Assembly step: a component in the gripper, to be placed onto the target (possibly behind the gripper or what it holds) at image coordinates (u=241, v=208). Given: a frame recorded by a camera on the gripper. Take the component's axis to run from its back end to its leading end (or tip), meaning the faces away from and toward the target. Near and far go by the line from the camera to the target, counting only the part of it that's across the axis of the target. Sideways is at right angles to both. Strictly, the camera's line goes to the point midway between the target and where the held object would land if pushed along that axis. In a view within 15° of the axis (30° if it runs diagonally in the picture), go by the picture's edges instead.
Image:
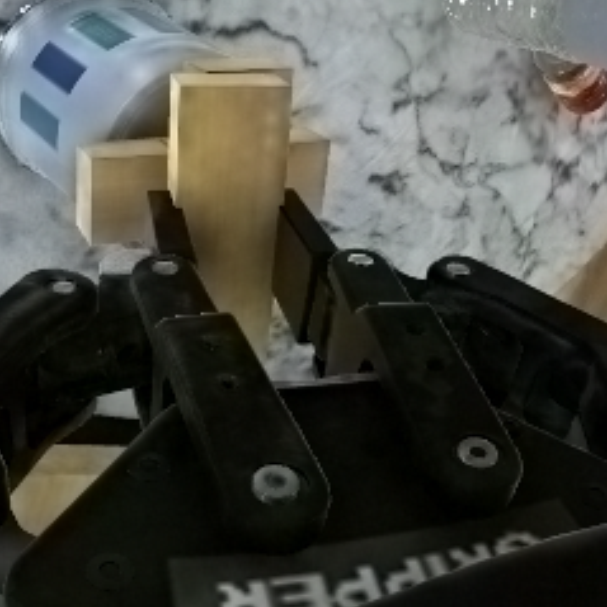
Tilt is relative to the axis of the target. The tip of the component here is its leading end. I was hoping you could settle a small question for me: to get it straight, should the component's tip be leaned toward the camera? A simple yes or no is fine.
Yes
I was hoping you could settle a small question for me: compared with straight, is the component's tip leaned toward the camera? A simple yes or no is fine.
No
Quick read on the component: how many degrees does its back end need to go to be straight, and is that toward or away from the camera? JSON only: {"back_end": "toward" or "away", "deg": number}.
{"back_end": "away", "deg": 12}
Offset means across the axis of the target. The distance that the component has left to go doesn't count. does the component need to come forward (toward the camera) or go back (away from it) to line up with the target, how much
back, 8.5 mm
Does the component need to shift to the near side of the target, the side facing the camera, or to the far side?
far
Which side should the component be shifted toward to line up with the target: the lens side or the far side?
the far side
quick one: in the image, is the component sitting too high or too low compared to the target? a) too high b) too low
b
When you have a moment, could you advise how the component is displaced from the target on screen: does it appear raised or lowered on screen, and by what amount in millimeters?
Lowered, 6.7 mm
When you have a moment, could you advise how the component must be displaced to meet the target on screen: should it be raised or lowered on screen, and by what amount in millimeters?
Raised, 6.7 mm
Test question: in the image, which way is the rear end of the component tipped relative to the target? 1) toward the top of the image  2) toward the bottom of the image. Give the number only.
2
